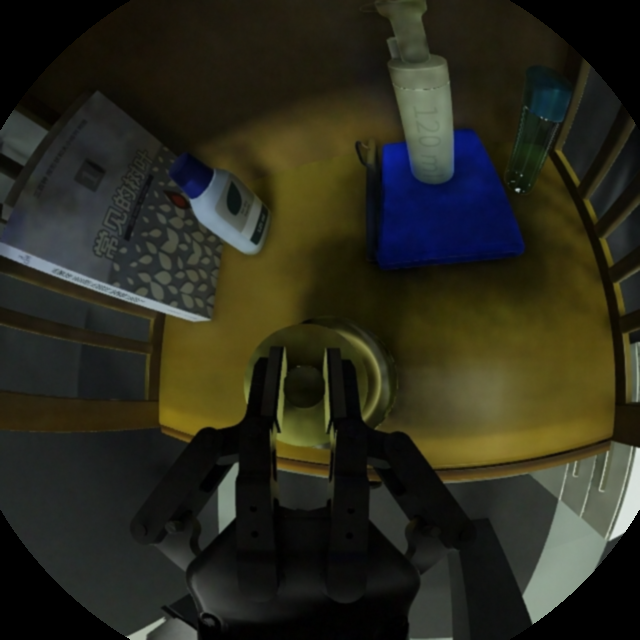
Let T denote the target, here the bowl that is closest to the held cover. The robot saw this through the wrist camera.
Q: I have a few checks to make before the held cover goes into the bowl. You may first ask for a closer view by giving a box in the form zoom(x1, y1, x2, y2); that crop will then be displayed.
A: zoom(220, 240, 470, 490)
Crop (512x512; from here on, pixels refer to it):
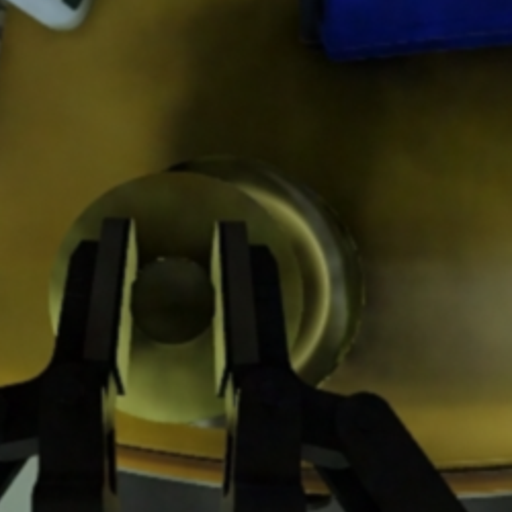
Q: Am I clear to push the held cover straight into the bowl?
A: Not yet. Tilt the held cover's back end 22° away from the camera, pivoting on its leading end. Move the held cover 1.1 mm up in the image and 3.7 mm towards the camera. Then push it straight in.
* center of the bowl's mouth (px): (208, 292)
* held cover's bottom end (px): (175, 298)
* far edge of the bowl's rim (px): (96, 297)
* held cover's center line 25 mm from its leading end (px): (173, 300)
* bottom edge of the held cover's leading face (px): (182, 422)
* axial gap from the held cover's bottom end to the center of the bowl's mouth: 18.2 mm
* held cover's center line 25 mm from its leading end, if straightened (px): (134, 299)
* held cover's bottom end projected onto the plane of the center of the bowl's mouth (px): (198, 296)
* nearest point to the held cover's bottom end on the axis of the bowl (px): (186, 293)
